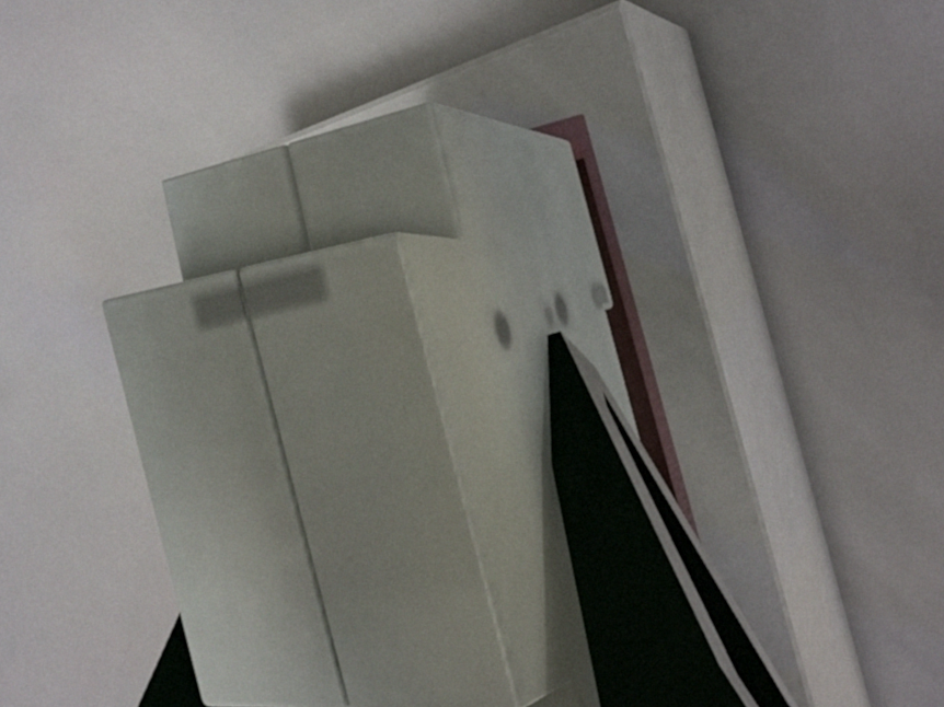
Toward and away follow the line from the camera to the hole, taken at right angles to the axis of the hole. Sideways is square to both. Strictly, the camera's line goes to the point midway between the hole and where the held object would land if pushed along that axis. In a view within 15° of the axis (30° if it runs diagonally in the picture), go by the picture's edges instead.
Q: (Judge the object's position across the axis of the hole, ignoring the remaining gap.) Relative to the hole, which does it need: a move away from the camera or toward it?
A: away
